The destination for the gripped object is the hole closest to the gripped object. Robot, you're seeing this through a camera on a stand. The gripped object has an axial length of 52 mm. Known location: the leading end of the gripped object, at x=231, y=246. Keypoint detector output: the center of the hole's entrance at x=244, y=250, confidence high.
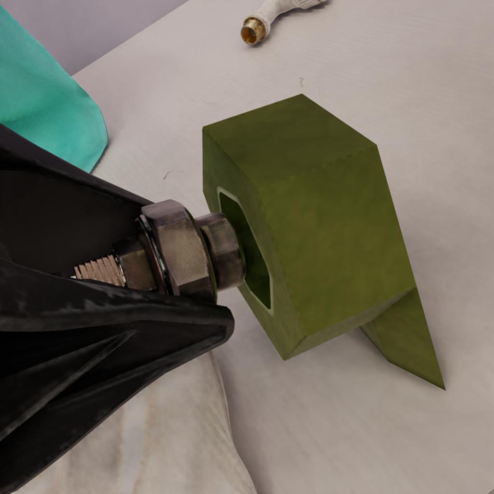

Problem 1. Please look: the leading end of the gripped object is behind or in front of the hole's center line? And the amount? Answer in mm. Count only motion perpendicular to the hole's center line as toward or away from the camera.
2.9 mm in front

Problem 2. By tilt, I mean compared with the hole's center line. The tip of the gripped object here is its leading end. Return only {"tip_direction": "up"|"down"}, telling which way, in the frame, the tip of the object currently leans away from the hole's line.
{"tip_direction": "down"}

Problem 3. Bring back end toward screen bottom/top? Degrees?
Toward screen bottom, 4°

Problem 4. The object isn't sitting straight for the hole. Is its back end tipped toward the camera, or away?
Toward

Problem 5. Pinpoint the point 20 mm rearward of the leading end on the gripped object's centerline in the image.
x=176, y=264

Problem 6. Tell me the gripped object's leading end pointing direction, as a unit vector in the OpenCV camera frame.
[0.91, -0.29, 0.30]

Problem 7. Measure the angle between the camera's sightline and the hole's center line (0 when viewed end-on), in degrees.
78

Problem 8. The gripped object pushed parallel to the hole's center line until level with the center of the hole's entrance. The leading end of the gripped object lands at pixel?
x=243, y=242

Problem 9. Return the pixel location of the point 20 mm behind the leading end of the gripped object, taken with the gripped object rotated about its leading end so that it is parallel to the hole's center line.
x=177, y=268
